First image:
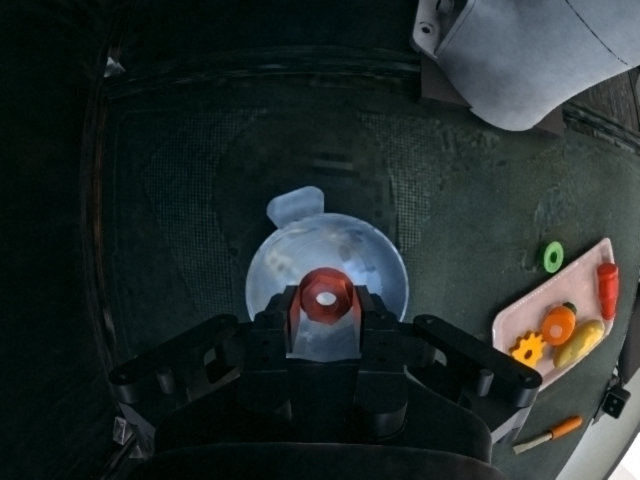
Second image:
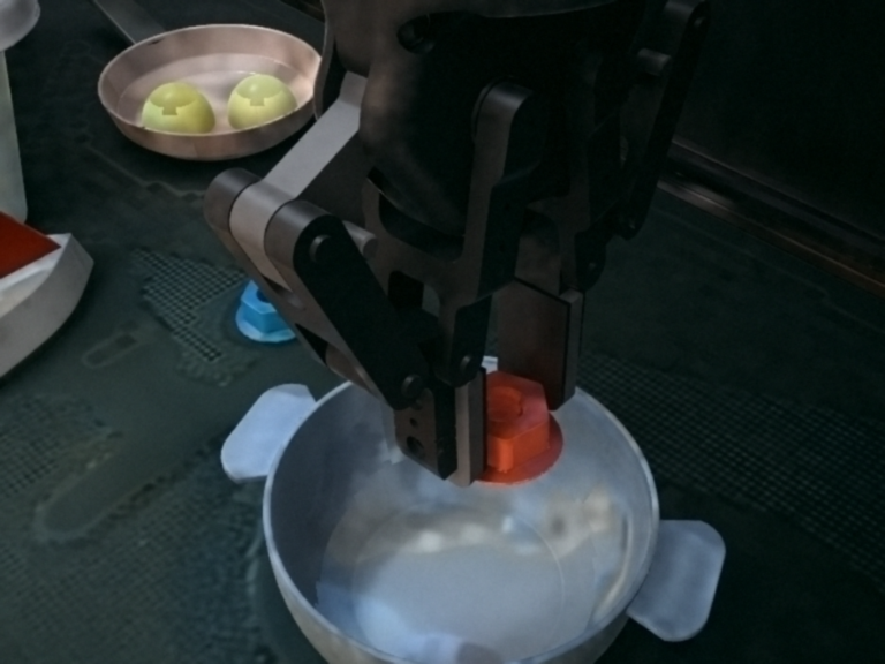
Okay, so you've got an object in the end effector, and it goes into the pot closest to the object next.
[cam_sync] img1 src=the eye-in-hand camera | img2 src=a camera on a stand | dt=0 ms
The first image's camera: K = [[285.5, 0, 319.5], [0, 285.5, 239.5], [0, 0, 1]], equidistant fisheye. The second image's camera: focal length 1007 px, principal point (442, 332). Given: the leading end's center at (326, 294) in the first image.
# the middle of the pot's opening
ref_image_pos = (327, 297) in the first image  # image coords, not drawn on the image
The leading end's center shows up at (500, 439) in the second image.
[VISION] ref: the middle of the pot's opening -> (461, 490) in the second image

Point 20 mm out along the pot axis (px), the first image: (328, 307)
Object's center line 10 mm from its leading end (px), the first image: (326, 301)
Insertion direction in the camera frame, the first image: [0.01, -0.11, 0.99]
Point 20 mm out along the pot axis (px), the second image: (462, 446)
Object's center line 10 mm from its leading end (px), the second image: (501, 412)
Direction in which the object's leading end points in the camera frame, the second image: [0.02, 0.77, 0.63]
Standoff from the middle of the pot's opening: 31.0 mm
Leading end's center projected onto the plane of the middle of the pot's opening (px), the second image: (495, 510)
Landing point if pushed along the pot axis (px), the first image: (325, 281)
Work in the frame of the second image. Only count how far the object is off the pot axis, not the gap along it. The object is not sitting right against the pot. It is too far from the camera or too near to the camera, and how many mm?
Too near to the camera, by 6.3 mm.
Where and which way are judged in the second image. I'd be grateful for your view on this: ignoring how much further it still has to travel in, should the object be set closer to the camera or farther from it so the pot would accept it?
farther
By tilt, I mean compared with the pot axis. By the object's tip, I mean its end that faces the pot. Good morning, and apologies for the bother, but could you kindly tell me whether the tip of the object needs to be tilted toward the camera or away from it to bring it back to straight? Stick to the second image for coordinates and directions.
Away
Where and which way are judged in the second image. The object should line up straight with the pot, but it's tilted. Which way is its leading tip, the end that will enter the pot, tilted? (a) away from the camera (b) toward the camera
b
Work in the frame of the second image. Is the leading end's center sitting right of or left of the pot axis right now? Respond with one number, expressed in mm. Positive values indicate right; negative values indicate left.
+10.1
